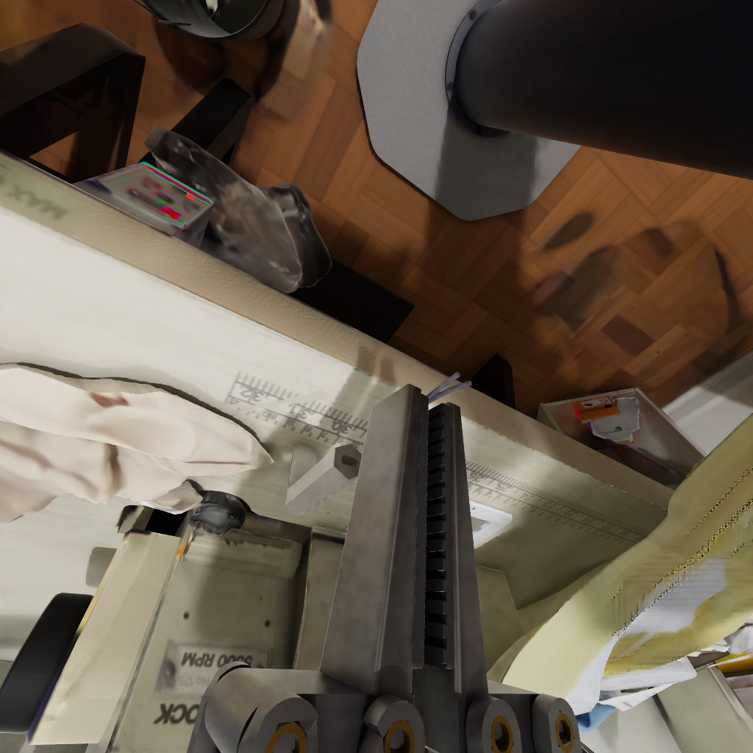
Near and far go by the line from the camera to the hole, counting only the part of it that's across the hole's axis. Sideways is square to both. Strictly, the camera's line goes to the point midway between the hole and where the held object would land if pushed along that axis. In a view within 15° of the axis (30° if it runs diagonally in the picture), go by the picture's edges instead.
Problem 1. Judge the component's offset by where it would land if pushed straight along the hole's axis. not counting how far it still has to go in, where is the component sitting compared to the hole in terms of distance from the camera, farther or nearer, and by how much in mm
nearer, 2 mm
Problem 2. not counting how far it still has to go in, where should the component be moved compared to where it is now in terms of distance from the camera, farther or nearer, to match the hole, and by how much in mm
farther, 2 mm
